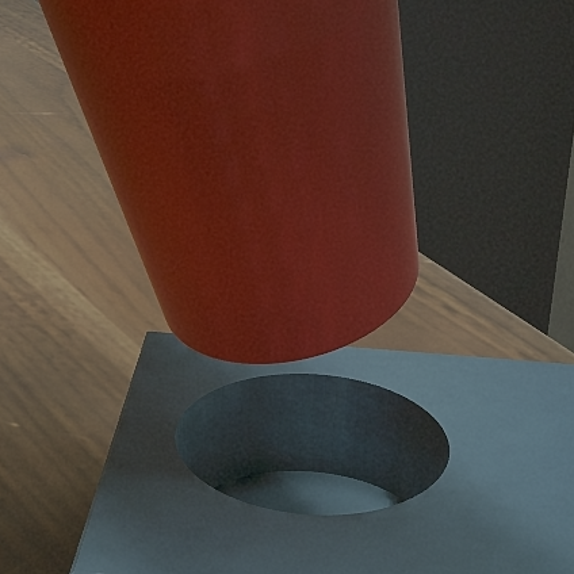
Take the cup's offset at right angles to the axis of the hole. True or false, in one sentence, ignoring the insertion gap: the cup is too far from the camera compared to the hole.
False, it is not too far from the camera.
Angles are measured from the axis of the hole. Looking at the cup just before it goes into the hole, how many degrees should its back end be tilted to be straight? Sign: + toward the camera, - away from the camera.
-10°
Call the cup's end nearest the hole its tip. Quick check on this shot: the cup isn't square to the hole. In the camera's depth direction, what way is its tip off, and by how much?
Away from the camera, 10°
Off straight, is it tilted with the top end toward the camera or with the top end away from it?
Top toward
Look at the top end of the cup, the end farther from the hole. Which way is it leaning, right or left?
Left
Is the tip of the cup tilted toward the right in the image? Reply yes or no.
yes
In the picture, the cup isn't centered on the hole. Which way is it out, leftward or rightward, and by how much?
Leftward, 6 mm
